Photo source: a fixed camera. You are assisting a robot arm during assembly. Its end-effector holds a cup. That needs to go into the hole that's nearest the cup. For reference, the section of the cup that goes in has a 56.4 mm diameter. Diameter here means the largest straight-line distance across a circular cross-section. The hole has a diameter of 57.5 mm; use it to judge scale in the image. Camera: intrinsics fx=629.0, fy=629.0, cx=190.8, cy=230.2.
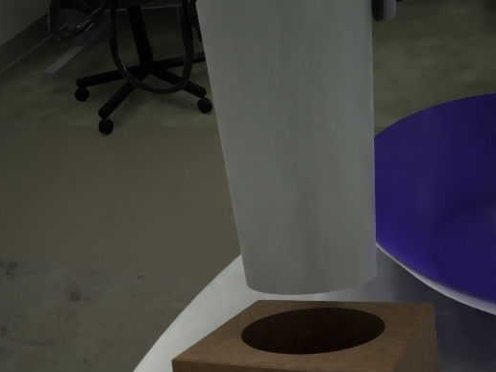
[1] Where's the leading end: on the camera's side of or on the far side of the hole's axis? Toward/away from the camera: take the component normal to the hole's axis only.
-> Far side
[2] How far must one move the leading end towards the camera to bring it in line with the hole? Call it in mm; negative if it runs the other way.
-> 4
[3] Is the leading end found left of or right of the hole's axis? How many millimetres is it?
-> Right, 2 mm
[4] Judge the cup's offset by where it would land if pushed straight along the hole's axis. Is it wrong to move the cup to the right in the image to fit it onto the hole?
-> Yes
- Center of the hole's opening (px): (311, 328)
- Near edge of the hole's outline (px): (313, 353)
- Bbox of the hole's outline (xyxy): [241, 307, 385, 354]
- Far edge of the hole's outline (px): (309, 308)
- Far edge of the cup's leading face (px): (308, 263)
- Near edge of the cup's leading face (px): (312, 294)
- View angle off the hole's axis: 72 degrees
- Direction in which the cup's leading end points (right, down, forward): [0.12, 0.98, 0.14]
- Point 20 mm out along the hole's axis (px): (306, 280)
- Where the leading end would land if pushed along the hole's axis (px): (315, 324)
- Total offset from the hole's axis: 5 mm
